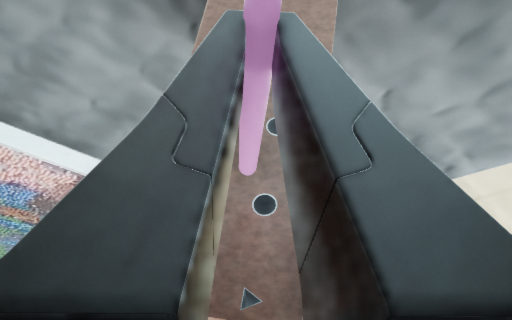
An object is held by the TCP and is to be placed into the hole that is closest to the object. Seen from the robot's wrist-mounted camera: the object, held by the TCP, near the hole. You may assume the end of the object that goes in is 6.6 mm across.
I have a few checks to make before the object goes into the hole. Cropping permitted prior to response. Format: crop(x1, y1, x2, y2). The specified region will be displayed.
crop(190, 120, 320, 250)
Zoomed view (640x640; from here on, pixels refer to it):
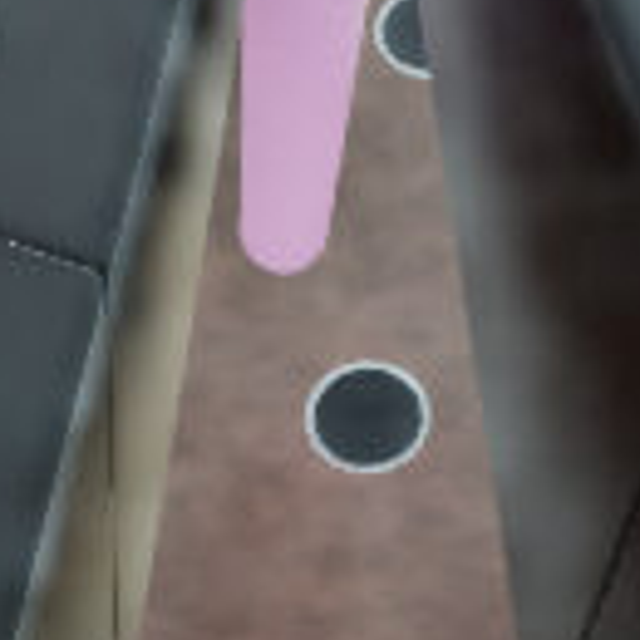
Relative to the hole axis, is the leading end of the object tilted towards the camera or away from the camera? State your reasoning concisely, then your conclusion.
Leading end at [282, 239]
20 mm back along its center line: [298, 65]
If it were straight, that would be at [261, 54]
The difference has a component of 12.8 px towards the camera
At about 14.85 px/mm, that's 12.8 / 14.85 = 0.9 mm
Its rear end leans asin(0.9 / 20) = 3° that way, so its leading end points away from the camera
So: away
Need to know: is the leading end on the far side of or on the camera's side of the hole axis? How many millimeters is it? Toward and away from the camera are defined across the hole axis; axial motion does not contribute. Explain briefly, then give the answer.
Leading end at [282, 239], hole at [367, 416]
Gap along the axis ≈ 12.9 mm
Pushed straight in, it lands at [294, 338]
Its miss has a component of 84.8 px away from the camera
Scale that way ≈ 13.52 px/mm
Offset = 84.8 / 13.52 = 6.3 mm
So: far side, 6.3 mm
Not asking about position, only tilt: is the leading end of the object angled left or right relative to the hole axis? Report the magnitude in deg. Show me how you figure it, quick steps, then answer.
Leading end at [282, 239]
20 mm back along its center line: [298, 65]
If it were straight, that would be at [261, 54]
The difference has a component of 35.8 px right
At about 18.08 px/mm, that's 35.8 / 18.08 = 2.0 mm
Its rear end leans asin(2.0 / 20) = 6° that way, so its leading end points left
So: left, 6 deg
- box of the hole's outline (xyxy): [313, 368, 422, 466]
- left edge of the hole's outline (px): [312, 421]
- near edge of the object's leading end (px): [286, 277]
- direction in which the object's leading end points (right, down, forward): [-0.06, 0.49, 0.87]
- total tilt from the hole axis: 6 deg
